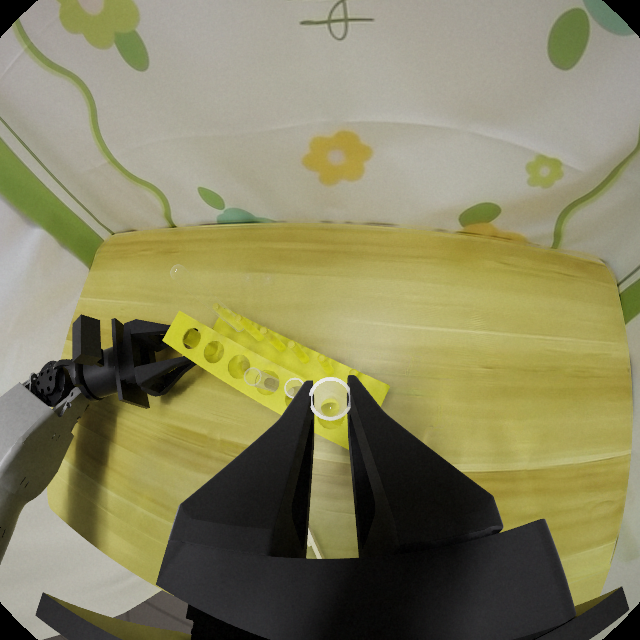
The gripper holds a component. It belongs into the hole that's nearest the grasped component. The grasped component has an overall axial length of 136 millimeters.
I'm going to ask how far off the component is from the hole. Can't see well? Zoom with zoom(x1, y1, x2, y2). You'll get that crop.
zoom(280, 360, 380, 460)
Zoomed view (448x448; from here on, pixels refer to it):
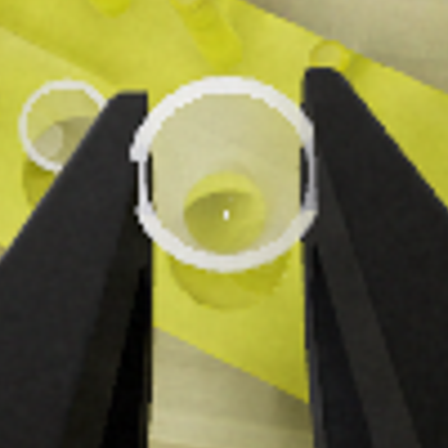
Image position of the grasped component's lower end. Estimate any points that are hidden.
(225, 213)
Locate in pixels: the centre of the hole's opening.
(228, 250)
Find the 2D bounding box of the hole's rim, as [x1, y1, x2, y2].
[167, 189, 289, 310]
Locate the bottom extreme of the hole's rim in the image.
(228, 311)
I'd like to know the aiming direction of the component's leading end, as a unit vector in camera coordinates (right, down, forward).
[0.03, 0.31, 0.95]
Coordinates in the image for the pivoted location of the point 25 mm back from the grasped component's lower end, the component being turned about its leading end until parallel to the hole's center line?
(208, 205)
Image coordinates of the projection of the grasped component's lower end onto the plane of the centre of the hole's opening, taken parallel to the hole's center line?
(233, 217)
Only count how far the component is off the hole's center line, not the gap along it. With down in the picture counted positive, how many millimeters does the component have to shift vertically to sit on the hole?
6.2 mm
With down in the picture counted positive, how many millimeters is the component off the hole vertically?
-6.2 mm
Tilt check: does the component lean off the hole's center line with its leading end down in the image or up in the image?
up
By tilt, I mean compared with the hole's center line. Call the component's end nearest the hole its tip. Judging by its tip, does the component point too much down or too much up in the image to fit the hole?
up
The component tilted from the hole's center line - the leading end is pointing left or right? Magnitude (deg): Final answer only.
left, 6°
